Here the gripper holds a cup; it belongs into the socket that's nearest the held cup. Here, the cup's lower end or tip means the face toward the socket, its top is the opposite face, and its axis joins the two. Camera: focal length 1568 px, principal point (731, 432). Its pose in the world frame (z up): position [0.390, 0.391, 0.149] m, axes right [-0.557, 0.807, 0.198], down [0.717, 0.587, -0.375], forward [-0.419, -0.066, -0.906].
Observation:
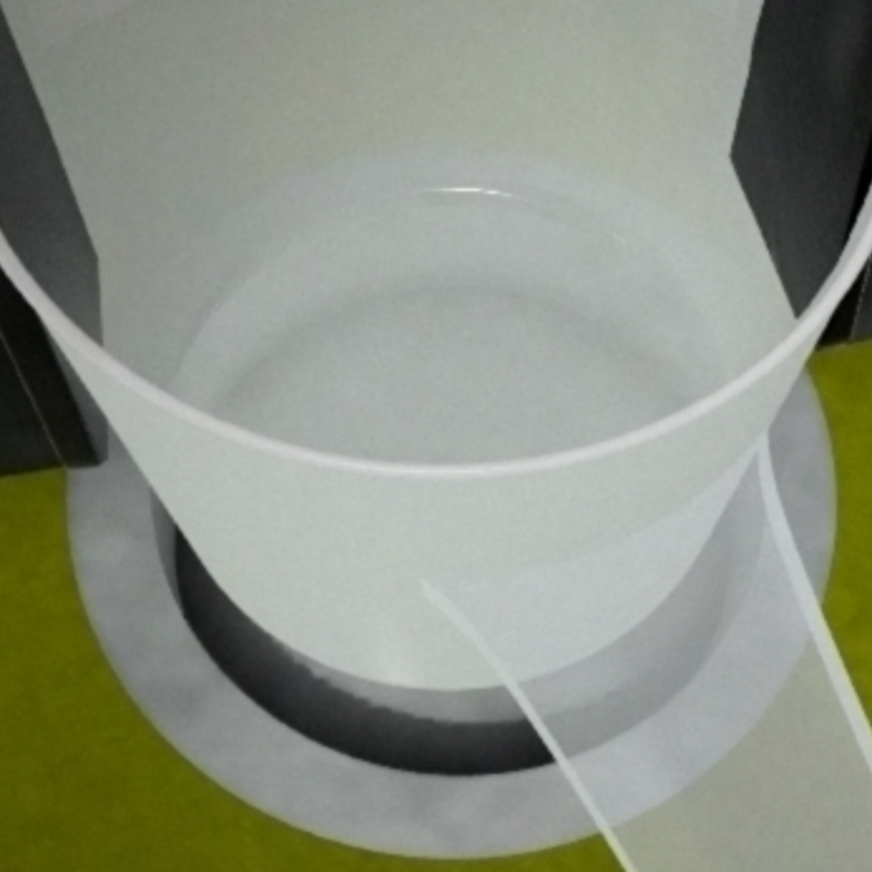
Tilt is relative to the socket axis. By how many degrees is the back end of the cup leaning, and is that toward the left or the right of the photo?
3°, toward the left.
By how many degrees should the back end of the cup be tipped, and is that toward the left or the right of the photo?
3°, toward the right.
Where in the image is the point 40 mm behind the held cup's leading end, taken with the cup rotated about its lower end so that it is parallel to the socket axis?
(486, 141)
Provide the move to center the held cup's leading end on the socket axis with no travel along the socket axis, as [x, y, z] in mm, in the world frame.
[0.6, 2.2, 0.0]
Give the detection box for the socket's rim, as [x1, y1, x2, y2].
[150, 205, 765, 775]
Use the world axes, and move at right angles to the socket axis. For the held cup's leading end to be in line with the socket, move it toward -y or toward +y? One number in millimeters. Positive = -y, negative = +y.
-2
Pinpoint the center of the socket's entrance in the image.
(470, 470)
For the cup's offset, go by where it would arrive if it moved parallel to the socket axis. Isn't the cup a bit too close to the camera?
No
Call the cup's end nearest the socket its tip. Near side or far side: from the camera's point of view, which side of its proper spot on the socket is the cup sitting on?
Far side
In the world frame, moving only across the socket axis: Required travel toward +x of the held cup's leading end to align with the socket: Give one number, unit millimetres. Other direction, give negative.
1
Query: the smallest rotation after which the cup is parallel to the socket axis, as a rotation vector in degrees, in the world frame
[-3, -1, 0]
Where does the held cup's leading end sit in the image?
(456, 421)
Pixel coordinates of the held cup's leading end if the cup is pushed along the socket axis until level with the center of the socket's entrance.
(453, 448)
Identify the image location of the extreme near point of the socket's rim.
(434, 774)
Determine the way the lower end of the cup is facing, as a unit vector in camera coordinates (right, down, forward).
[-0.15, 0.39, 0.91]
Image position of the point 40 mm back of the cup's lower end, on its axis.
(450, 130)
